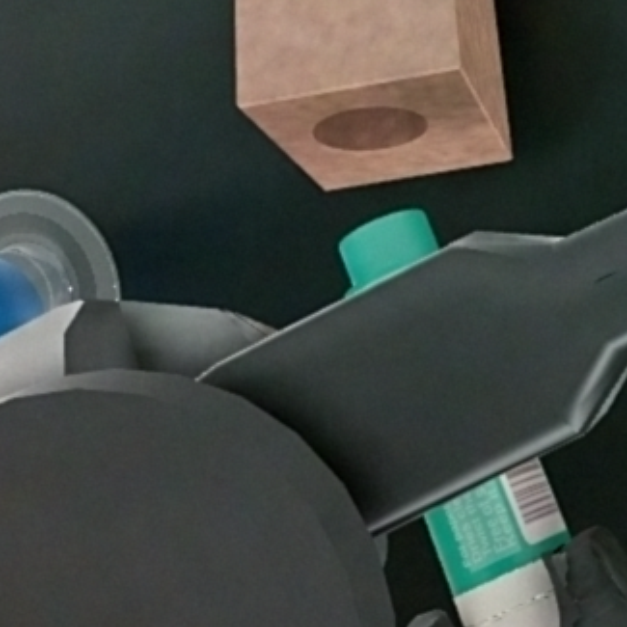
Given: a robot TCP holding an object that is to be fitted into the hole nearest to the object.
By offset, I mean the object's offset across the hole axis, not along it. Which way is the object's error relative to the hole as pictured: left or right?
Right

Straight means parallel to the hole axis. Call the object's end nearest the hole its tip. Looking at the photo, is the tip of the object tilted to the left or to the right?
To the left.

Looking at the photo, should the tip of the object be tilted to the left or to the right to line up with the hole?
To the right.

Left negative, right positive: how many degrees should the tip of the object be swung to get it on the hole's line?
17°

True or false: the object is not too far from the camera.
True
